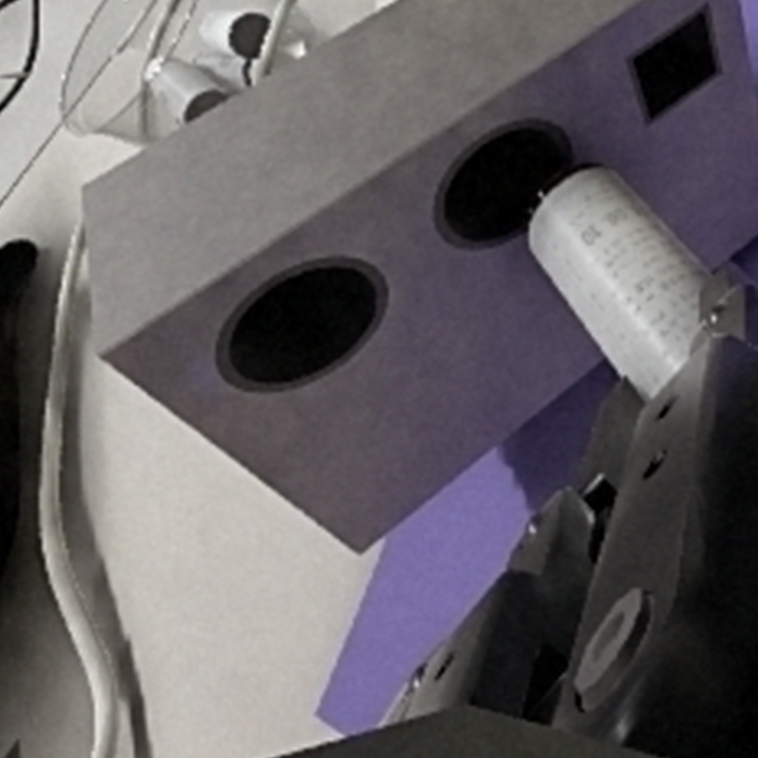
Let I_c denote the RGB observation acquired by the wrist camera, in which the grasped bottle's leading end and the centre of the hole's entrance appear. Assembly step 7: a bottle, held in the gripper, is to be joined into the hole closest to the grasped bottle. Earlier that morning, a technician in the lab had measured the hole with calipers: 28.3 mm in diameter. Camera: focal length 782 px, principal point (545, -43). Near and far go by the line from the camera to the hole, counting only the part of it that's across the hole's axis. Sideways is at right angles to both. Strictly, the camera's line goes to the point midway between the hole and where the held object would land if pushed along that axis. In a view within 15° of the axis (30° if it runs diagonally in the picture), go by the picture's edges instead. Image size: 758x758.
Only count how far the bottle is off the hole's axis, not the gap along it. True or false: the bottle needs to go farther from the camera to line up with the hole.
False
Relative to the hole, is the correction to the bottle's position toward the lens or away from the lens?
Toward the lens
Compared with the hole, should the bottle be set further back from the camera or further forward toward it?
Further forward
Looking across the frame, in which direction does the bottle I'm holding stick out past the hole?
To the right.
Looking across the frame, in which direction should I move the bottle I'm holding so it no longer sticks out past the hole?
To the left.
